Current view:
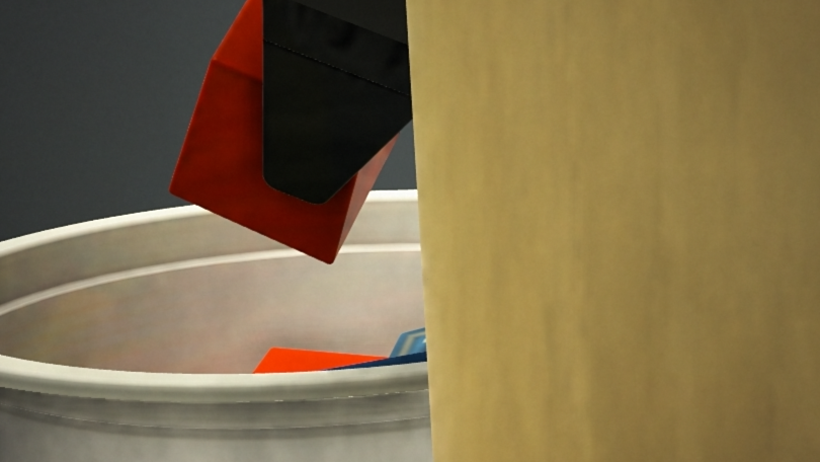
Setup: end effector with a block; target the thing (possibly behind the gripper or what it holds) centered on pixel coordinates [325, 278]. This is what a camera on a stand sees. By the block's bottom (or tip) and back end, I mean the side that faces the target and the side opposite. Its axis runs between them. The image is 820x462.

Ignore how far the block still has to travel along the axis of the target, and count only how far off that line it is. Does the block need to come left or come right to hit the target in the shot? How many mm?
Right, 3.4 mm

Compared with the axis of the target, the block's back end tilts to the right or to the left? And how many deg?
Right, 21.0°

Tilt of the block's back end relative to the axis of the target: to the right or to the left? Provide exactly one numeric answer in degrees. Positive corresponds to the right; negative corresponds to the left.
+21.0

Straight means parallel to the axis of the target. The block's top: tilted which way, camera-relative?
Toward the camera.

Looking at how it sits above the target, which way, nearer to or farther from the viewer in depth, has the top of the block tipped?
Toward the viewer

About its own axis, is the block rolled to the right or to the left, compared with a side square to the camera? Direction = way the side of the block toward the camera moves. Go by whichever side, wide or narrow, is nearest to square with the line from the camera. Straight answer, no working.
Left
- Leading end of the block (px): (296, 143)
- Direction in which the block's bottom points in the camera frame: [-0.34, 0.75, 0.56]
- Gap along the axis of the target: 23.9 mm
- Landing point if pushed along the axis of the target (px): (305, 279)
